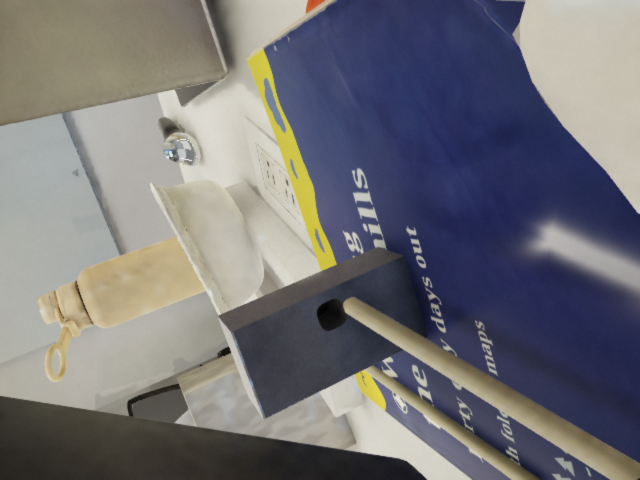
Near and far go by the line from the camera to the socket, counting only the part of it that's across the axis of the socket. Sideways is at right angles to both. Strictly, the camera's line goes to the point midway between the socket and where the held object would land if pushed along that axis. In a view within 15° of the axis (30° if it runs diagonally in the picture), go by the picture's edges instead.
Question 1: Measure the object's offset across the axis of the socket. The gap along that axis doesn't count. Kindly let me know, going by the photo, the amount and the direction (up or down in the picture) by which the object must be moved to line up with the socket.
Down, 5.8 mm
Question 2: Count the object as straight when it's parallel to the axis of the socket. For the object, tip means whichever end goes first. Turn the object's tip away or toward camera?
away
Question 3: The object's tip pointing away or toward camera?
toward
